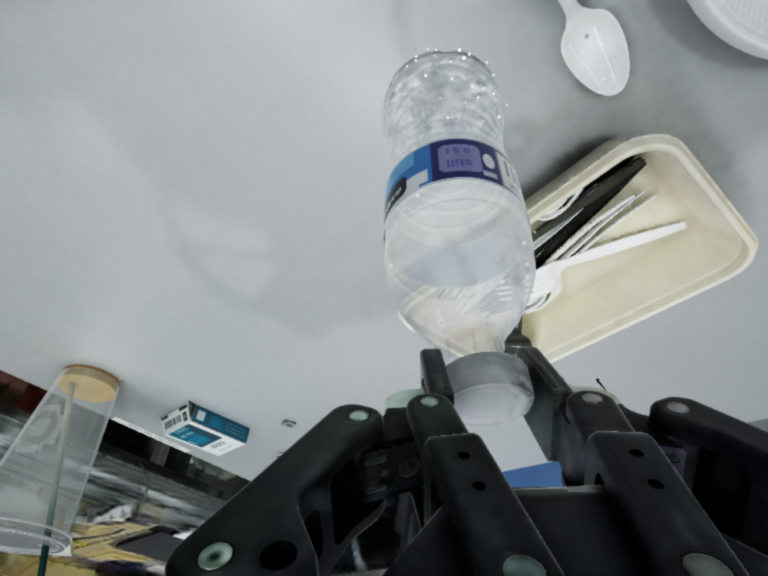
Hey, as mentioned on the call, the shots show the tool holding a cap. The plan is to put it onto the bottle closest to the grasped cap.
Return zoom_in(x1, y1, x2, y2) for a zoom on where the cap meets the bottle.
zoom_in(400, 290, 550, 440)
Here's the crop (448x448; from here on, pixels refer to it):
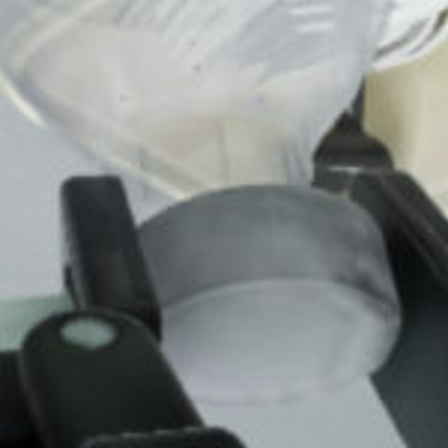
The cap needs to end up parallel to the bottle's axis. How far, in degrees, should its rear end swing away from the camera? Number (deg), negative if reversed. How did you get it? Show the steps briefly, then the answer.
If it were straight, the cap would be seen about 59° from end-on
It's seen about 60° from end-on
Its rear end leans 60 - 59 = 1° further from the camera, so its leading end points nearer to the camera
Final answer: -1
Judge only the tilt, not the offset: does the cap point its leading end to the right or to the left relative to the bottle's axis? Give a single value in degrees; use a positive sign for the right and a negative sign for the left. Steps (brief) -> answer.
Leading end at [247, 252]
10 mm back along its center line: [261, 333]
If it were straight, that would be at [257, 333]
The difference has a component of 3.3 px to the right
At about 9.45 px/mm, that's 3.3 / 9.45 = 0.3 mm
Its rear end leans asin(0.3 / 10) = 2° that way, so its leading end points to the left
Final answer: -2
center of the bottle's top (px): [212, 242]
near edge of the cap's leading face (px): [239, 181]
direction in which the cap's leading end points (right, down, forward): [-0.02, -0.75, 0.66]
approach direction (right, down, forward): [0.02, -0.74, 0.67]
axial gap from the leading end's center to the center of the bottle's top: 1.7 mm
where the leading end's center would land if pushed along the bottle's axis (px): [245, 239]
